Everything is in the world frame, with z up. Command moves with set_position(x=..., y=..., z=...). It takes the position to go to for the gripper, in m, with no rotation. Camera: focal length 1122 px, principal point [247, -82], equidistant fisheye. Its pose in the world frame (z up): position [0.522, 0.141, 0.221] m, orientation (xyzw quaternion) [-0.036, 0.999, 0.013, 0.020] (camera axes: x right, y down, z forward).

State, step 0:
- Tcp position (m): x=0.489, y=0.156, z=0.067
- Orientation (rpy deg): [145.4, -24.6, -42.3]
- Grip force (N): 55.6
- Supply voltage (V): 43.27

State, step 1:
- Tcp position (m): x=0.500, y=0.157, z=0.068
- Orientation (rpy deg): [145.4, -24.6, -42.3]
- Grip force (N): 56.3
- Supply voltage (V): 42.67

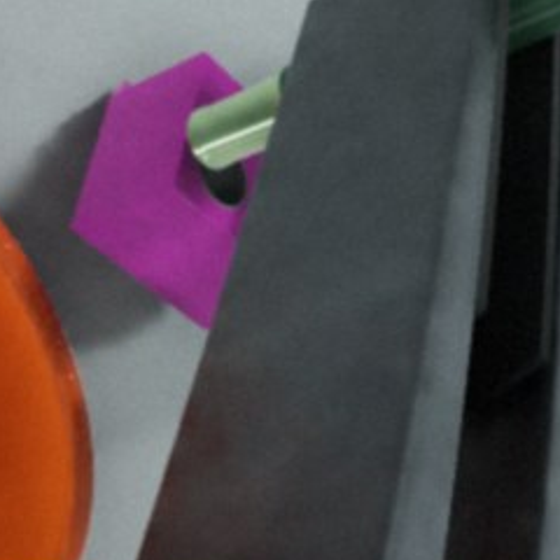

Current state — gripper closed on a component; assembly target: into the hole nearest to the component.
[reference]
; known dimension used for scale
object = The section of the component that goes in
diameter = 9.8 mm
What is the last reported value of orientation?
[145.4, -24.6, -42.3]
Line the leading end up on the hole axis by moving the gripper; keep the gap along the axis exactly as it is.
set_position(x=0.493, y=0.161, z=0.062)
